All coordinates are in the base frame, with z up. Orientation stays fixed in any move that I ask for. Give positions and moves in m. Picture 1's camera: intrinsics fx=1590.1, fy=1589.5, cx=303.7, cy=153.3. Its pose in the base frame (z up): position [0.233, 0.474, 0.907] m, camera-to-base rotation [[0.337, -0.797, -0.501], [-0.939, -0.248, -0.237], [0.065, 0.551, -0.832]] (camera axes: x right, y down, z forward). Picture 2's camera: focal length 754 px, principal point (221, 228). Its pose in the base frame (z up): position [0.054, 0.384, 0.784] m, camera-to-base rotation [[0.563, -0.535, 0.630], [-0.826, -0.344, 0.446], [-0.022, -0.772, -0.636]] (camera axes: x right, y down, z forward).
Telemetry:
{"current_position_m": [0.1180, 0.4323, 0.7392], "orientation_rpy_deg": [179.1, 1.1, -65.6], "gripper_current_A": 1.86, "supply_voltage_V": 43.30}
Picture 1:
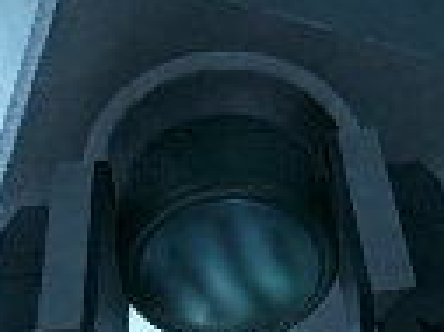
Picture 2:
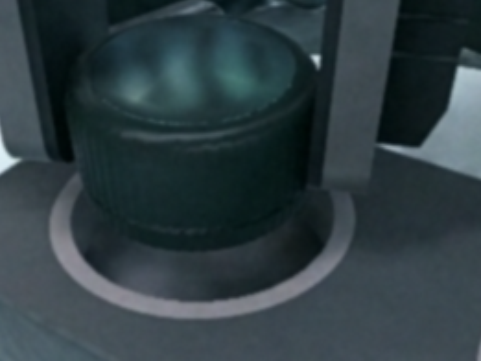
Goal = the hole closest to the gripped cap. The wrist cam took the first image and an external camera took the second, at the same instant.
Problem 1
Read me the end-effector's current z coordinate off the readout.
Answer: 0.7392 m

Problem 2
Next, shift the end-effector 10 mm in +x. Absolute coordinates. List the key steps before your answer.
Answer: Now at [0.1180, 0.4323, 0.7392]
Move by [0.0100, 0.0000, 0.0000]
x: 0.1180 + 0.0100 = 0.1280
y: 0.4323 + 0.0000 = 0.4323
z: 0.7392 + 0.0000 = 0.7392
Answer: [0.1280, 0.4323, 0.7392]

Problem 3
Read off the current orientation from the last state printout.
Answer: [179.1, 1.1, -65.6]
